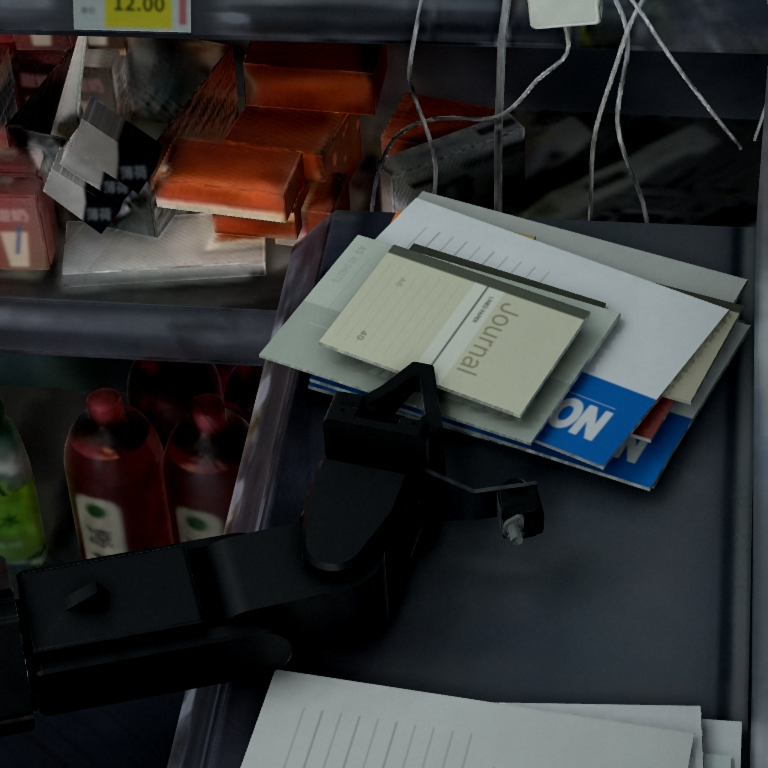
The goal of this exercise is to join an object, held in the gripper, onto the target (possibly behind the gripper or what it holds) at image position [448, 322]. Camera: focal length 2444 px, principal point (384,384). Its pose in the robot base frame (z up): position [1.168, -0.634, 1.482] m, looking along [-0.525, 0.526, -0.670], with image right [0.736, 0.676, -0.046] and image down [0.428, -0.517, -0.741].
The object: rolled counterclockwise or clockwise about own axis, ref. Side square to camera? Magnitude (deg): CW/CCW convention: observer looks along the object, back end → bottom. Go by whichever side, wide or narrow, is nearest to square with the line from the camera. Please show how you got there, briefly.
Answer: Across its bottom, its midline runs from (357,295) to (556,365)
Square to the camera, that would run from (343,333) to (567,326)
So it's rolled about 29° clockwise
Final answer: 29 degrees clockwise
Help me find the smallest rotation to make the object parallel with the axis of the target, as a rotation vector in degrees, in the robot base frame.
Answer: [-3, -3, 0]
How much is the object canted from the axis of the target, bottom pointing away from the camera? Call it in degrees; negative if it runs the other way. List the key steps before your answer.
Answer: Bottom at (455,330)
10 mm back along its center line: (454,319)
If it were straight, that would be at (454,318)
The difference has a component of 0.8 px toward the camera
At about 1.0 px/mm, that's 0.8 / 1.0 = 0.8 mm
Its back end leans asin(0.8 / 10) = 5° that way, so its bottom points away from the camera
Final answer: 5
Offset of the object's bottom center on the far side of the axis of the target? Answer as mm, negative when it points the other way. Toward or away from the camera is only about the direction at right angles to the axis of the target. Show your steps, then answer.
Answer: Bottom at (455,330), target at (448,322)
Gap along the axis ≈ 13.7 mm
Pushed straight on, it lands at (455,345)
Its miss has a component of 23.5 px toward the camera
Scale that way ≈ 0.99 px/mm
Offset = 23.5 / 0.99 = 23.7 mm
Final answer: -23.7
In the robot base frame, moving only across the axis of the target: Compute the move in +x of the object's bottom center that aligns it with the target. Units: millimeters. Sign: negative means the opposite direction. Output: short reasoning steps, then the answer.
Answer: Move right ≈ -4.6 mm, along [0.73, 0.68, 0.00]
Move away from the camera ≈ 23.7 mm, along [-0.68, 0.73, 0.00]
x: -4.6 × 0.73 + 23.7 × -0.68 = -19.5 mm
Final answer: -19.5
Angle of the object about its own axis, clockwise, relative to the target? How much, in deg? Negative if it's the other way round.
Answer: 1
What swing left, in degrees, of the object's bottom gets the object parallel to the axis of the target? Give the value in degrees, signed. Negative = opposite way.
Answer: 0
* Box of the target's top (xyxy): [294, 238, 619, 413]
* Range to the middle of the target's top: 162.3 cm
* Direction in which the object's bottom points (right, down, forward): [0.04, 0.69, 0.72]
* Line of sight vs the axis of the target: 49 degrees
